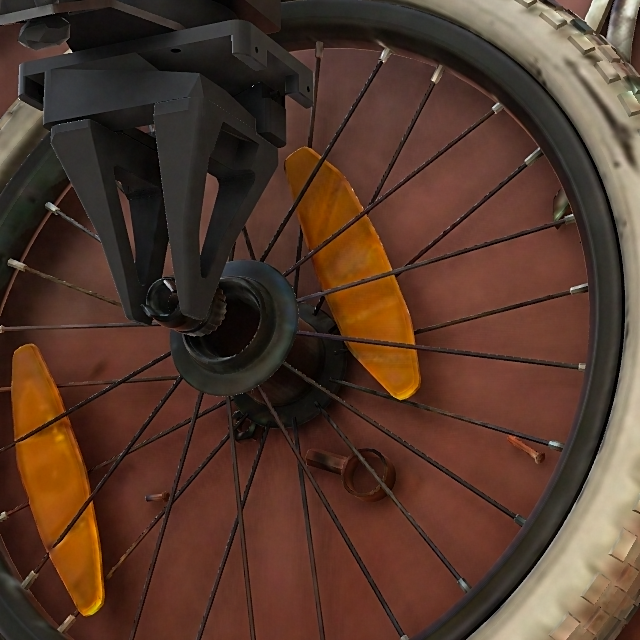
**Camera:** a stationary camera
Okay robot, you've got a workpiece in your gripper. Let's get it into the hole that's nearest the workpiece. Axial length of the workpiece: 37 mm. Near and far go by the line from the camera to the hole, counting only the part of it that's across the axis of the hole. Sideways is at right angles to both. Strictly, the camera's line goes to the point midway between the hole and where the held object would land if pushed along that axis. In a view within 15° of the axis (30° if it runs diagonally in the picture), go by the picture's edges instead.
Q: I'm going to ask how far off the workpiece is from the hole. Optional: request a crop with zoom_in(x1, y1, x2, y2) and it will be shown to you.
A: zoom_in(90, 230, 250, 390)
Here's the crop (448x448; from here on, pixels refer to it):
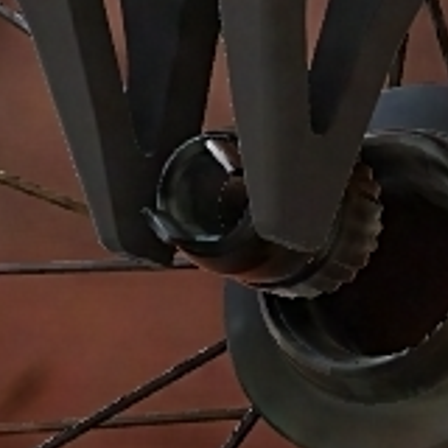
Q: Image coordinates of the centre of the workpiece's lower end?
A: (317,217)
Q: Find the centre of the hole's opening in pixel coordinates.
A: (370,250)
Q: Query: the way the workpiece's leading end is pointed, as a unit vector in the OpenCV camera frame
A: [0.41, 0.09, 0.91]
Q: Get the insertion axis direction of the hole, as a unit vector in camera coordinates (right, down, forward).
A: [0.41, 0.33, 0.85]
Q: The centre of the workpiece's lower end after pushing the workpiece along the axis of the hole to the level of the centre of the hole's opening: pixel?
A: (343,236)
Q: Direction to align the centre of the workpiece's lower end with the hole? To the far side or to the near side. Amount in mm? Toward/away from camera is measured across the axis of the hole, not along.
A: 5.3 mm to the near side
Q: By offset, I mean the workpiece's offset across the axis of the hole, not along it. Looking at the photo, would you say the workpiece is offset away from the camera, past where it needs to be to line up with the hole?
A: Yes
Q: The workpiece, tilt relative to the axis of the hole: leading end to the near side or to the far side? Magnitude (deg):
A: 9 degrees to the far side
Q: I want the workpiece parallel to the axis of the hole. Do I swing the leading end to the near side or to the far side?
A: near side
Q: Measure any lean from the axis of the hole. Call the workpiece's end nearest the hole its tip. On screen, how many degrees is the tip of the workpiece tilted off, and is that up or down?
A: 11°, up
